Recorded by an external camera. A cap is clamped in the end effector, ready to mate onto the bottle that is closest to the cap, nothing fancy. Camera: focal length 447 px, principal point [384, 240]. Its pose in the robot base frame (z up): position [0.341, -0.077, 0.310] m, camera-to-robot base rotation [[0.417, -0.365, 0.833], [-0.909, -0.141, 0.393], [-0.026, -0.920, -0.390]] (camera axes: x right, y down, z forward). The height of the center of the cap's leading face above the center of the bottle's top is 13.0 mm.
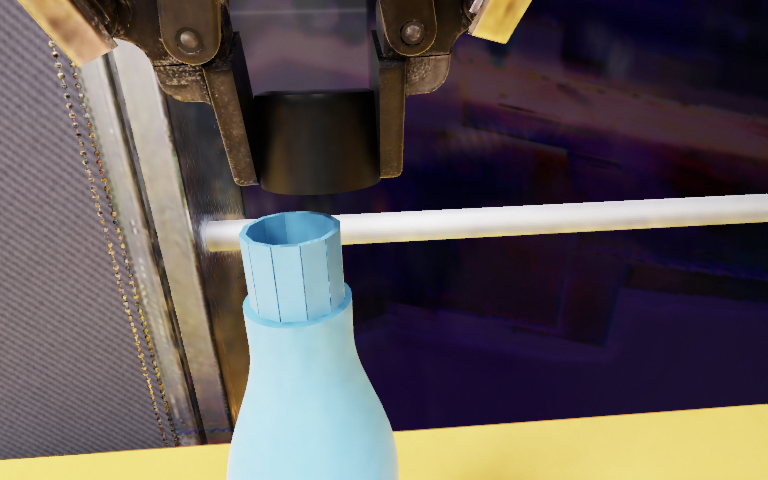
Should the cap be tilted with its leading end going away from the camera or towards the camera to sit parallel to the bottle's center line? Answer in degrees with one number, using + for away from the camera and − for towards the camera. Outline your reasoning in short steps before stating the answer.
If it were straight, the cap would be seen about 75° from end-on
It's seen about 79° from end-on
Its upper end leans 79 - 75 = 4° away from the camera, so its leading end points towards the camera
Answer: +4
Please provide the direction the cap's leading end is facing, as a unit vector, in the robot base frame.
[-0.06, -0.04, -1.00]
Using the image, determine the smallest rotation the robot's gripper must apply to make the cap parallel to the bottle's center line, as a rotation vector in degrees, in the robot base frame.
[3, -3, 0]
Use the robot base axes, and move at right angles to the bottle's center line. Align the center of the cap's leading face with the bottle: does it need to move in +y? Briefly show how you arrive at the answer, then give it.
Move right ≈ -11.2 mm, along [0.58, -0.82, 0.00]
Move away from the camera ≈ -3.8 mm, along [0.82, 0.58, 0.00]
y: -11.2 × -0.82 + -3.8 × 0.58 = 7.0 mm
Answer: yes
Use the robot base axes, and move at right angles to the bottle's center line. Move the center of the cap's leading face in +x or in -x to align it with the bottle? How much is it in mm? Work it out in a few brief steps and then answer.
Move right ≈ -11.2 mm, along [0.58, -0.82, 0.00]
Move away from the camera ≈ -3.8 mm, along [0.82, 0.58, 0.00]
x: -11.2 × 0.58 + -3.8 × 0.82 = -9.6 mm
Answer: -x, 9.6 mm
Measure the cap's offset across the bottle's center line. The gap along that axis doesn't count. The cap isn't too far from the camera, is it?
Yes, it is.
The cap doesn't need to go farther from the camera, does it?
No, it doesn't.
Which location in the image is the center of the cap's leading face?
[322, 181]
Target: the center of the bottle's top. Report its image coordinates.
[290, 227]
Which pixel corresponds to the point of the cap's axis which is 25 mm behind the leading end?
[315, 99]
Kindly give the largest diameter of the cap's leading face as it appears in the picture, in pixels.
119 px
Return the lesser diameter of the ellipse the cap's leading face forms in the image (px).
23 px
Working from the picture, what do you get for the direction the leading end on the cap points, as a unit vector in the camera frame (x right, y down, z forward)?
[0.04, 0.95, 0.32]
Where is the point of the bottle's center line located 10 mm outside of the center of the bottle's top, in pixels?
[287, 197]
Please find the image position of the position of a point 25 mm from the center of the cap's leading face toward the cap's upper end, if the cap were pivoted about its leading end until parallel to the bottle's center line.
[315, 100]
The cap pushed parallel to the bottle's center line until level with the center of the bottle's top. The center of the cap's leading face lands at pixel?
[325, 220]
